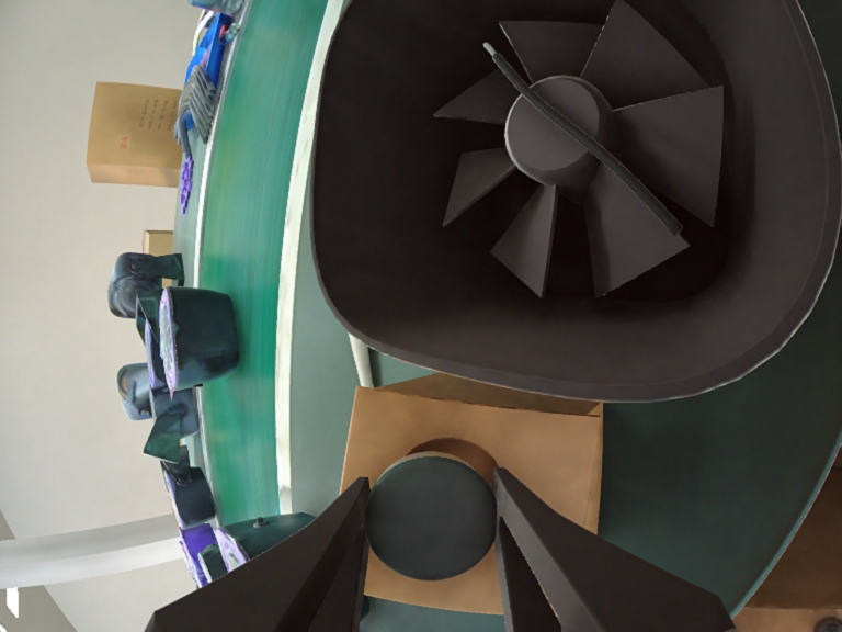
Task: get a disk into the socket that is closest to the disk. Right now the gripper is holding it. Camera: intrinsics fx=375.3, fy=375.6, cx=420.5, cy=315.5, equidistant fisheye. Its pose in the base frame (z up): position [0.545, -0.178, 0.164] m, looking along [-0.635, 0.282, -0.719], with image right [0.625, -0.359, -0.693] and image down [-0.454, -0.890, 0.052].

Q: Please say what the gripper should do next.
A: Tilt the disk's rear end 5 degrees left, pivoting on its leading end. Move the disk 5.2 mm right and 2.9 mm up in the image. Then push it straight in.
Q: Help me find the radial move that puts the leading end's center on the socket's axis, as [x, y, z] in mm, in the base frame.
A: [4.3, 0.9, -3.9]
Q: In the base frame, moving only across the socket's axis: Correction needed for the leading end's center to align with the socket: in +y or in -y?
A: +y
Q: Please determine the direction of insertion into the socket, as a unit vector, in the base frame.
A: [-0.67, 0.00, -0.74]
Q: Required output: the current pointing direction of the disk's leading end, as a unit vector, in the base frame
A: [-0.72, 0.04, -0.69]
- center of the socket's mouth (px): (447, 496)
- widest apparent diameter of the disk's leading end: 121 px
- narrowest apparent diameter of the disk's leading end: 111 px
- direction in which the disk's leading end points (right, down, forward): [0.01, 0.25, 0.97]
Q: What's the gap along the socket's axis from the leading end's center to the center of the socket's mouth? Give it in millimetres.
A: Unclear from nearly end-on: roughly 5 to 19 mm. A side view would help.
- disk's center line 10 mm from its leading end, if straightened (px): (428, 517)
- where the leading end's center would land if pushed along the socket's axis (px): (432, 504)
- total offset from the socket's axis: 5.9 mm
